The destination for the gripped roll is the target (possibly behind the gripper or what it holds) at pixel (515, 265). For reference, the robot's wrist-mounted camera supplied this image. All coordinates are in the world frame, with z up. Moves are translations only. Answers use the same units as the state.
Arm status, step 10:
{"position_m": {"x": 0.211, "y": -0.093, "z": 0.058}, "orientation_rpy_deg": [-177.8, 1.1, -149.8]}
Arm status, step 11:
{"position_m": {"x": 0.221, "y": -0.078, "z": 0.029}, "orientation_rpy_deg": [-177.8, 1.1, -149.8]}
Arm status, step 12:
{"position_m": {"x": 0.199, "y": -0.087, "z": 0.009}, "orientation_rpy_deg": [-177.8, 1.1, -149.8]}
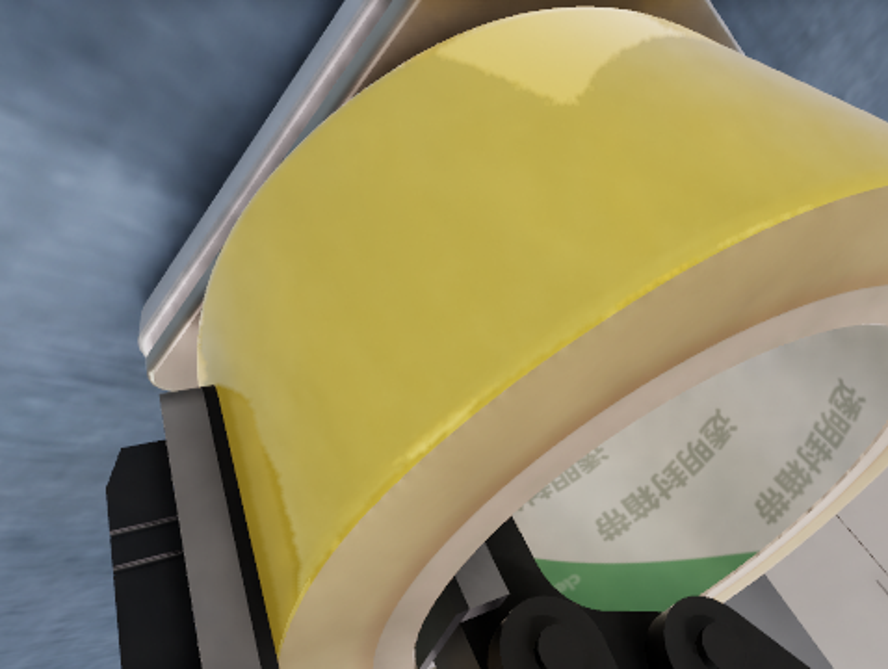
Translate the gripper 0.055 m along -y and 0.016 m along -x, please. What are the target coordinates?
{"x": 0.183, "y": -0.142, "z": 0.009}
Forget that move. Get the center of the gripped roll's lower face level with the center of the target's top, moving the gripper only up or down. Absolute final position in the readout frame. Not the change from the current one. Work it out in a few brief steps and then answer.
Now at {"x": 0.199, "y": -0.087, "z": 0.009}
Move by {"x": 0.000, "y": 0.000, "z": -0.009}
x: 0.199 + 0.000 = 0.199
y: -0.087 + 0.000 = -0.087
z: 0.009 - 0.009 = 0.000
=> {"x": 0.199, "y": -0.087, "z": 0.000}
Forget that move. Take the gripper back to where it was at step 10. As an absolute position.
{"x": 0.211, "y": -0.093, "z": 0.058}
